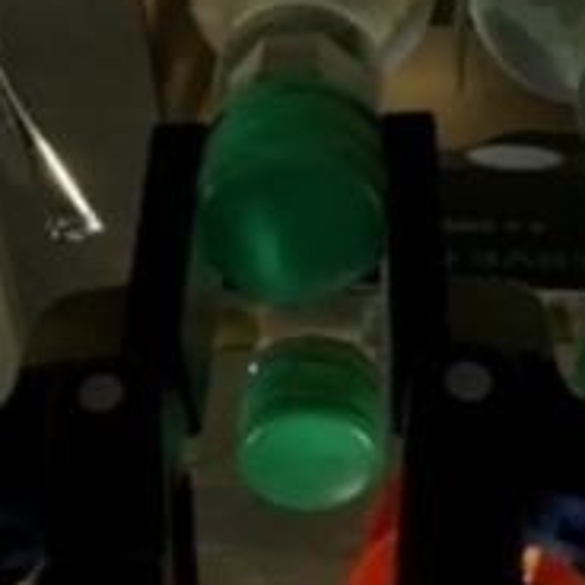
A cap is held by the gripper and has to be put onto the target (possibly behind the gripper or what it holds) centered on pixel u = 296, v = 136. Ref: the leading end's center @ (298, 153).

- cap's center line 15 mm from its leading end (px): (294, 220)
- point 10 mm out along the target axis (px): (292, 173)
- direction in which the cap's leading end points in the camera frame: [0.07, -0.61, 0.79]
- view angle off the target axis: 28°
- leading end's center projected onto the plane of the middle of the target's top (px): (299, 147)
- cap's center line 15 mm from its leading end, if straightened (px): (294, 212)
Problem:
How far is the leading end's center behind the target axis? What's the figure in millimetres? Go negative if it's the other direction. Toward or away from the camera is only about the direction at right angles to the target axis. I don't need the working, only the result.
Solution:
1.6
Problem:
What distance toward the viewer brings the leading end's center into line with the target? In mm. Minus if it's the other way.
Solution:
1.6
